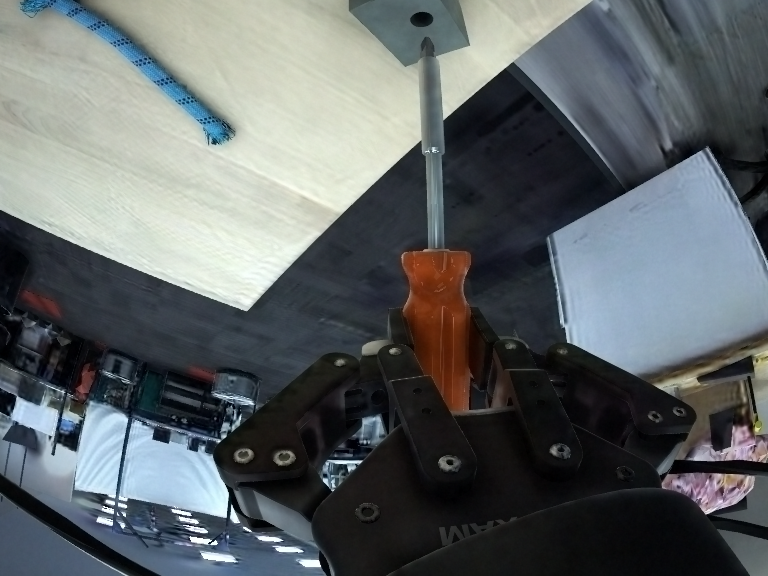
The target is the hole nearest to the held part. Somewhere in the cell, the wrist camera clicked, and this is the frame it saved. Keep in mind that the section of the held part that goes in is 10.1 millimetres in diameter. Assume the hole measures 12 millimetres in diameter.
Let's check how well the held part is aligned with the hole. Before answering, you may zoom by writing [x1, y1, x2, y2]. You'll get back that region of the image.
[370, 0, 500, 130]
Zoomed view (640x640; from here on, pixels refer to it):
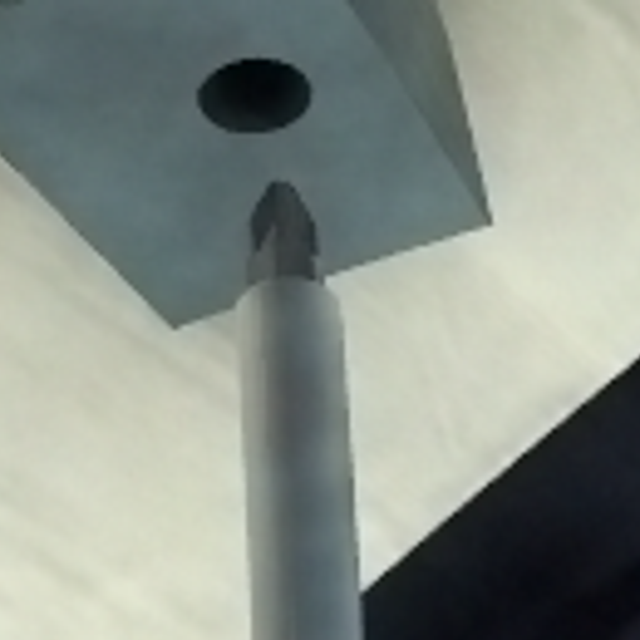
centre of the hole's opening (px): [255, 96]
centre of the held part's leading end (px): [279, 185]
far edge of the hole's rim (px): [261, 133]
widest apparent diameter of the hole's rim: 114 px
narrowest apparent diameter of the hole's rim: 74 px
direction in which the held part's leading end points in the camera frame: [-0.02, -1.00, -0.07]
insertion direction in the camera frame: [-0.06, -0.99, 0.09]
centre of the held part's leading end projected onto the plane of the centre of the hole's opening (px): [258, 60]
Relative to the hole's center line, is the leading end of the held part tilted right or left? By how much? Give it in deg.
right, 4 degrees
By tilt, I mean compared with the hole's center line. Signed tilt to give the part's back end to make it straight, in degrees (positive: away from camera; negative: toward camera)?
-8°
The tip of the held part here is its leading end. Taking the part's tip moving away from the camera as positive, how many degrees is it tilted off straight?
-8°
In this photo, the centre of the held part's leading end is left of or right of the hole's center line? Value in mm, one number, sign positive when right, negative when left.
+1.0
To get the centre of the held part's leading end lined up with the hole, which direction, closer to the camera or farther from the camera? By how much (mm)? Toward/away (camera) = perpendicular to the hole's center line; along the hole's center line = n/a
farther, 5.5 mm
